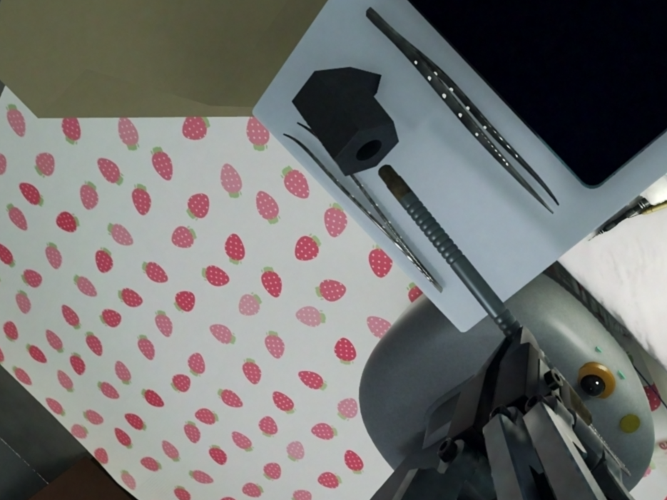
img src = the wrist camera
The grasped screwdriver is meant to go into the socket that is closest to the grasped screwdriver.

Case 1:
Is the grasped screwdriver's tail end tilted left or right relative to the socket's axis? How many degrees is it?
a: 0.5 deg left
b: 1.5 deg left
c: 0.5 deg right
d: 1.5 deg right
d

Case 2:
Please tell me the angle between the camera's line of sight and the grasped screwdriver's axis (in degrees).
68.4

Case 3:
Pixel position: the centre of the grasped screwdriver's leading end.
(382, 168)

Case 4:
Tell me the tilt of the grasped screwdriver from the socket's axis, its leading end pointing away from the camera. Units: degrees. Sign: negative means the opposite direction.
-3.6

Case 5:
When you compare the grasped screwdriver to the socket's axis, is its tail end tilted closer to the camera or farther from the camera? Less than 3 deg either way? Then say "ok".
Farther

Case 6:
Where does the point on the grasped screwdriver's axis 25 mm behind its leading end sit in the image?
(415, 208)

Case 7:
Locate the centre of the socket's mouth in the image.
(369, 150)

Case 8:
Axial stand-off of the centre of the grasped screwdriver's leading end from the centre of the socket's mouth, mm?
7 mm

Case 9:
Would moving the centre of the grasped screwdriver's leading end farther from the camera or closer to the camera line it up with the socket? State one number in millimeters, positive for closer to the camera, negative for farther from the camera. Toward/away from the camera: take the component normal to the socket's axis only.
8

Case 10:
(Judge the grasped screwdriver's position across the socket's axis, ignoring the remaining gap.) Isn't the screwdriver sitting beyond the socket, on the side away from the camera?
Yes

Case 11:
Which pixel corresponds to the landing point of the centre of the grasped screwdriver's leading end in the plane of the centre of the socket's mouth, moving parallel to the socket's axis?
(374, 156)

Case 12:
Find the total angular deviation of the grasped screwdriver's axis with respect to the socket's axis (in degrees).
3.9
